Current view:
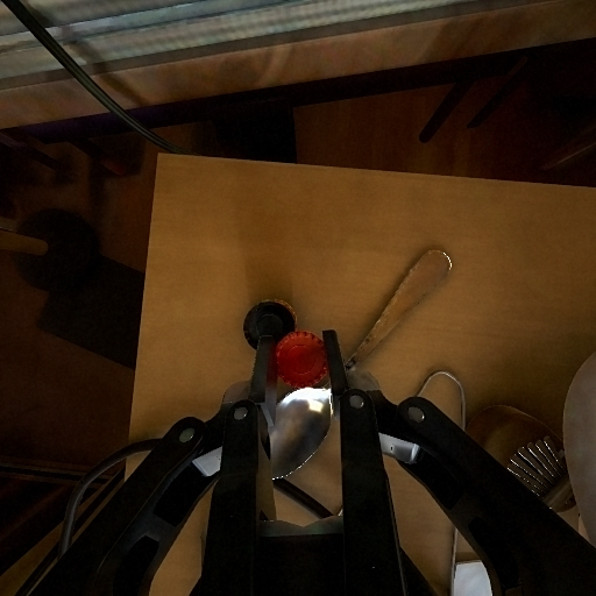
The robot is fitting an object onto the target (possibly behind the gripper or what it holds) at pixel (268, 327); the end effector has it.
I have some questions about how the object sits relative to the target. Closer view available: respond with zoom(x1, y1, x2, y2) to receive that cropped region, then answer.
zoom(220, 270, 410, 460)
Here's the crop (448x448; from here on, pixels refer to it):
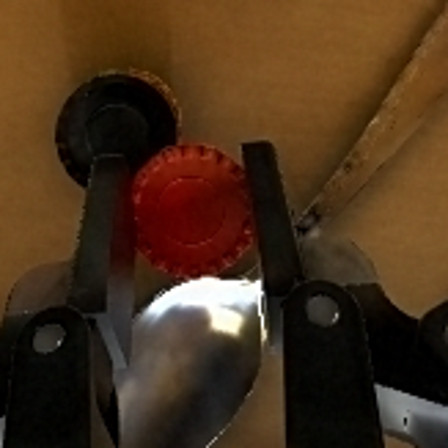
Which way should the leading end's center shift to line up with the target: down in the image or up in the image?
Up
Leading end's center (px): (191, 206)
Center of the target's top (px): (115, 136)
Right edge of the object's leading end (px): (256, 207)
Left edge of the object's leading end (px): (128, 205)
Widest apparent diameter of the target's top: 125 px
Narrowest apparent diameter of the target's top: 122 px
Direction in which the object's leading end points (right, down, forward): [0.06, 0.00, 1.00]
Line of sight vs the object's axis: 15°
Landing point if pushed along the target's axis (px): (191, 202)
